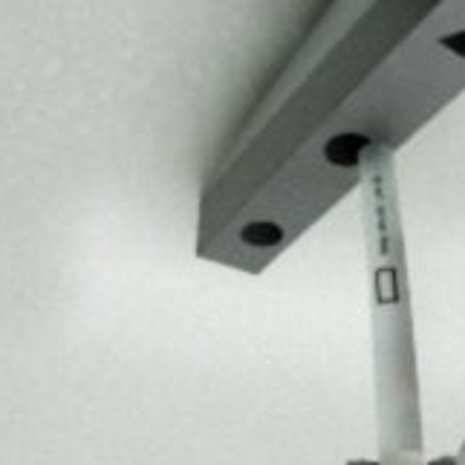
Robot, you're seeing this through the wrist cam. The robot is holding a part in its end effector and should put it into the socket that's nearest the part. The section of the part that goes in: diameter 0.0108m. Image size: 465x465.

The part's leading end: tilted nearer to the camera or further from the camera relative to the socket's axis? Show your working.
If it were straight, the part would be seen about 48° from end-on
It's seen about 44° from end-on
Its back end leans 48 - 44 = 4° nearer to the camera, so its leading end points further from the camera
So: Further
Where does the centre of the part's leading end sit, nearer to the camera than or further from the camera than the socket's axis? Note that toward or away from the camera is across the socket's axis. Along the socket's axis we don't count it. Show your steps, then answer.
Leading end at (375, 153), socket at (348, 150)
Gap along the axis ≈ 4.9 mm
Pushed straight in, it lands at (373, 141)
Its miss has a component of 6.2 px nearer to the camera
Scale that way ≈ 2.16 px/mm
Offset = 6.2 / 2.16 = 2.9 mm
So: Nearer
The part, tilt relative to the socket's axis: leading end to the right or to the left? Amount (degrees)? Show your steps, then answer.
Leading end at (375, 153)
50 mm back along its center line: (389, 286)
If it were straight, that would be at (390, 293)
The difference has a component of 1.1 px to the left
At about 3.76 px/mm, that's 1.1 / 3.76 = 0.3 mm
Its back end leans asin(0.3 / 50) = 0° that way
So: 0°
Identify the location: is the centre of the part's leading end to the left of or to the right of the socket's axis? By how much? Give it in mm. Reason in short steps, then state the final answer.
Leading end at (375, 153), socket at (348, 150)
Gap along the axis ≈ 4.9 mm
Pushed straight in, it lands at (373, 141)
Its miss has a component of 25.9 px to the right
Scale that way ≈ 3.21 px/mm
Offset = 25.9 / 3.21 = 8.1 mm
So: Right, 8.1 mm
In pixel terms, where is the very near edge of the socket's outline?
(346, 133)
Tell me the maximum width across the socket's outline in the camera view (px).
50 px
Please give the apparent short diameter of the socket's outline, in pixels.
33 px
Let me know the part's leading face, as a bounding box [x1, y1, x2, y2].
[357, 140, 392, 165]
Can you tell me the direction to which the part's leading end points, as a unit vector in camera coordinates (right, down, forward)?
[0.04, -0.87, 0.49]
